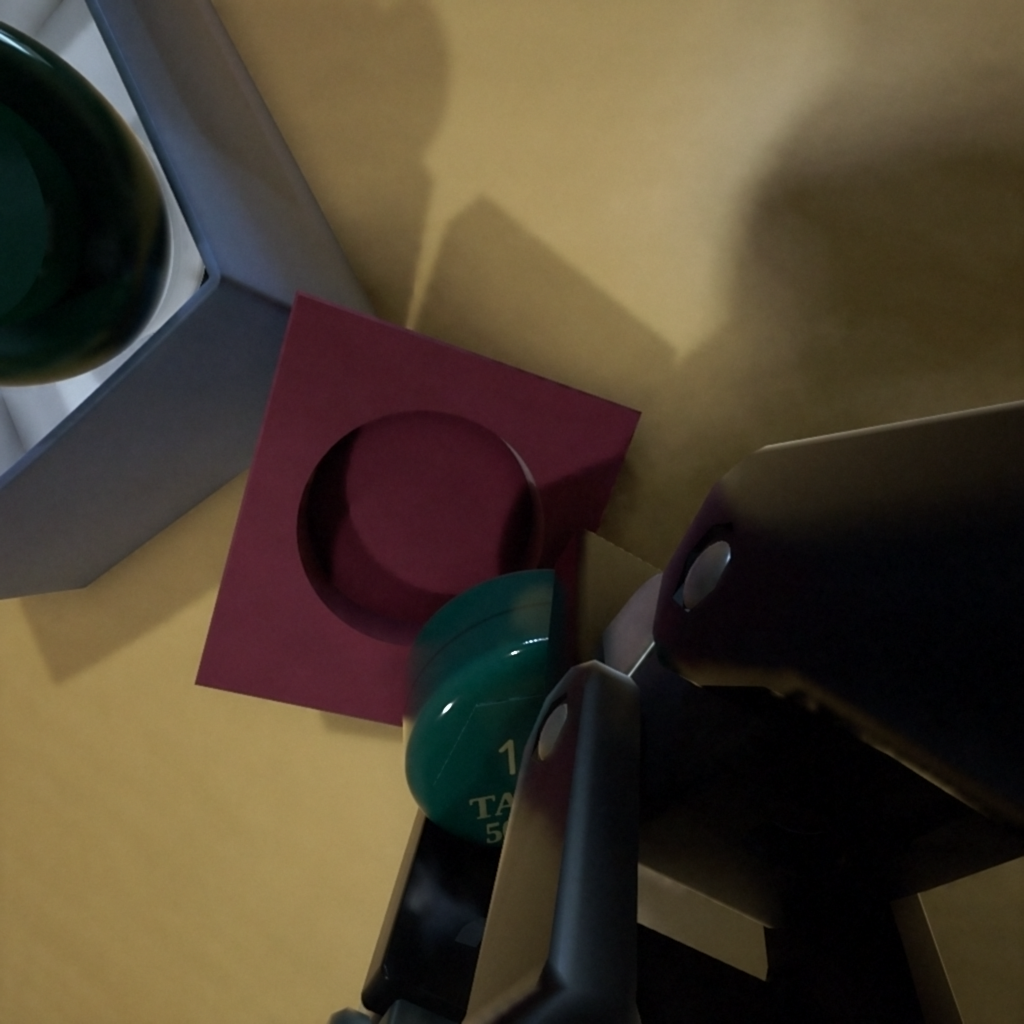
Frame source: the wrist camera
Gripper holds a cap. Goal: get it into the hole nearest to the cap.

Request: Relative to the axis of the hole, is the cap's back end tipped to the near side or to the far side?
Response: Far side
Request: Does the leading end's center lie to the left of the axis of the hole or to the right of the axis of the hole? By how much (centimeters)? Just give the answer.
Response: Right, 1.05 cm
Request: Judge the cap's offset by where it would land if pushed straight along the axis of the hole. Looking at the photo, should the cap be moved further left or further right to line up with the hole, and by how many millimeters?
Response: Further left, 10.5 mm
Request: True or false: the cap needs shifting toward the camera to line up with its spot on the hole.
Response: True
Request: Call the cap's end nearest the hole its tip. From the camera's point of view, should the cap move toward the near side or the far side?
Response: Toward the near side.
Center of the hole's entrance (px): [424, 534]
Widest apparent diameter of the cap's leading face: 248 px
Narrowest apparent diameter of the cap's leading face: 184 px
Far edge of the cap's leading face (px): [545, 751]
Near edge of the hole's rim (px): [390, 413]
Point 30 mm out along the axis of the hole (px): [429, 599]
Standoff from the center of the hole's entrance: 1.48 cm
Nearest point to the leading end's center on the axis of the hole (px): [426, 561]
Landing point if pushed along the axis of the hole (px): [511, 631]
